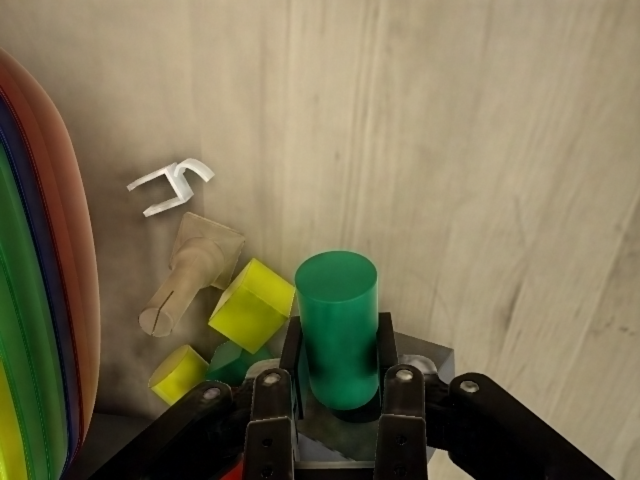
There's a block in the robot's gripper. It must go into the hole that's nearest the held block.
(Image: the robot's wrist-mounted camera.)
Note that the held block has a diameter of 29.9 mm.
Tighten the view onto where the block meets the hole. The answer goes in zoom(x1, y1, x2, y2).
zoom(180, 230, 430, 480)
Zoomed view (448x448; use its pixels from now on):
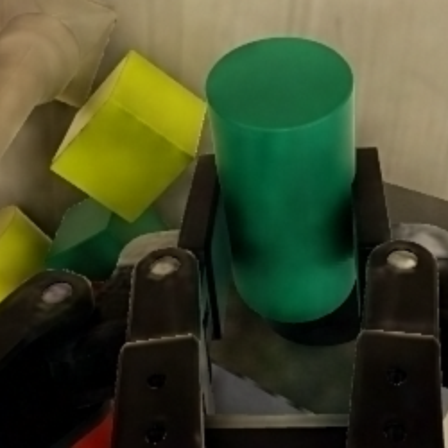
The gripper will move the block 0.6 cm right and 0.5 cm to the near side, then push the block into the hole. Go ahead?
Not yet. Swing the block's tail end 3 deg left and 11 deg to the far side, pivoting on its leading end. Then make that move, and slide it straight in.
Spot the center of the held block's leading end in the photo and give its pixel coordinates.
(294,269)
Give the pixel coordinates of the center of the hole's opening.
(323,293)
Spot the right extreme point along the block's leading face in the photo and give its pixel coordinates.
(355,262)
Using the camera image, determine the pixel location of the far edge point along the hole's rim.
(316,248)
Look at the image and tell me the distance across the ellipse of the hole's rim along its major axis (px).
133 px
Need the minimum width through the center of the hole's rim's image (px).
97 px
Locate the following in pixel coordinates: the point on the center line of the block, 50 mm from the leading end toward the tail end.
(281,114)
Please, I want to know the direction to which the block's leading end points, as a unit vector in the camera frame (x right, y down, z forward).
[0.09, 0.83, 0.56]
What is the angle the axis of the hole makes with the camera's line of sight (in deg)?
46 deg
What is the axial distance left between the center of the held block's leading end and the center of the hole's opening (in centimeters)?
0.4 cm
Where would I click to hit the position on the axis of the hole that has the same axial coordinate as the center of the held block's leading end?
(321,279)
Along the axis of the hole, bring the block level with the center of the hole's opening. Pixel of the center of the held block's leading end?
(296,283)
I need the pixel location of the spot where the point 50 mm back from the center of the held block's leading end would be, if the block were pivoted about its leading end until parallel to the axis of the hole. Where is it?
(265,91)
